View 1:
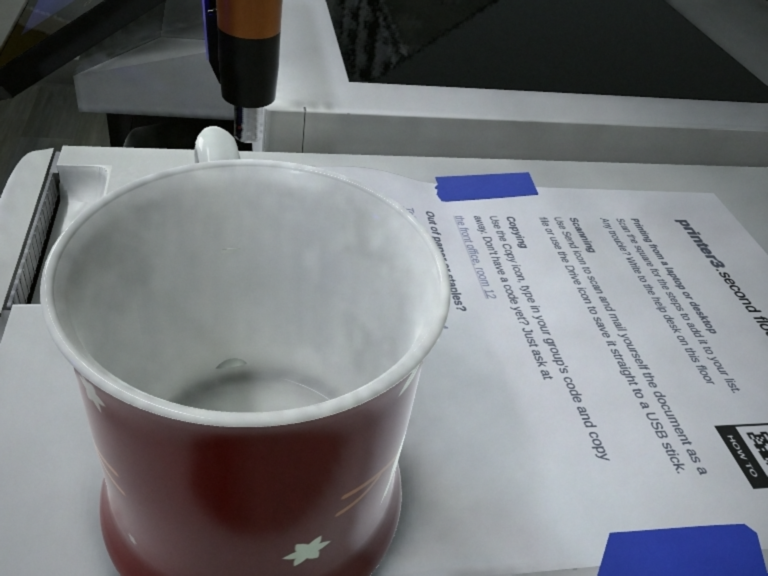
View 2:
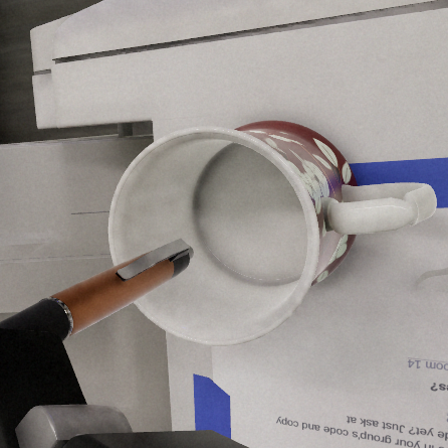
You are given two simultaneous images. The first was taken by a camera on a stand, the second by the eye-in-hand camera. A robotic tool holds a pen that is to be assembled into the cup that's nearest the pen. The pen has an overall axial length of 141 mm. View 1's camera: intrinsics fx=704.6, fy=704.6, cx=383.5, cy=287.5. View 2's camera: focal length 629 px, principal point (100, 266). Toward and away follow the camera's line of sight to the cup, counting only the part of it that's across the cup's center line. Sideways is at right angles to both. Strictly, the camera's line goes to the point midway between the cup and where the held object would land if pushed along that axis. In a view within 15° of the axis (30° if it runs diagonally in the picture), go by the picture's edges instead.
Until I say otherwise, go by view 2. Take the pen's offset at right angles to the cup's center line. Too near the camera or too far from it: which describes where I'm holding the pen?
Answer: Too near the camera.
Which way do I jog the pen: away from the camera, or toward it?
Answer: away
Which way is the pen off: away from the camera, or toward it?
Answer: toward
